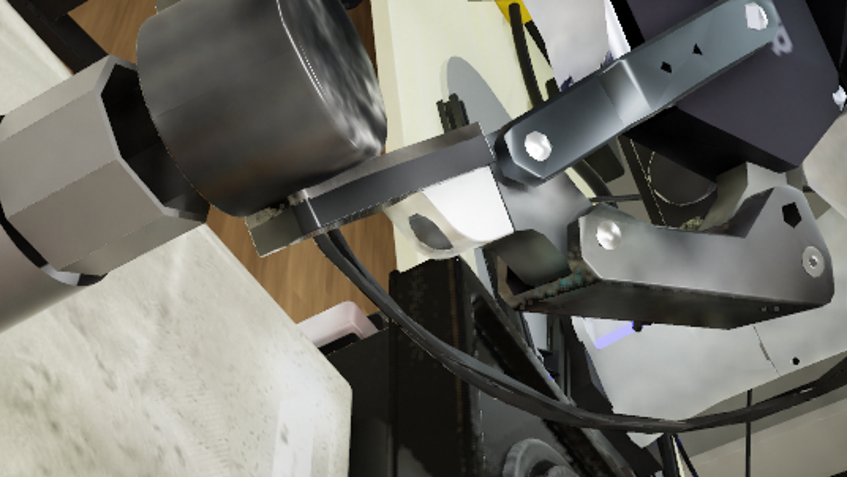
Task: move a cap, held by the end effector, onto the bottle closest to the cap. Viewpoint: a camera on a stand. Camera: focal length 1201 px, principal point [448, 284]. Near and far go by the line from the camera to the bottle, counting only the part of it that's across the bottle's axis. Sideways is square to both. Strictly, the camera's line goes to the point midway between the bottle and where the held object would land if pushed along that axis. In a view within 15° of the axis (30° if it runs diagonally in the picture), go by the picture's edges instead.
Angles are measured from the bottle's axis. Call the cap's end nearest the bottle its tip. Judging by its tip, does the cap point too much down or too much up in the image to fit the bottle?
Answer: up

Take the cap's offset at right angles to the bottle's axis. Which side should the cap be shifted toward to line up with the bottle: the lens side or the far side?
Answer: the lens side
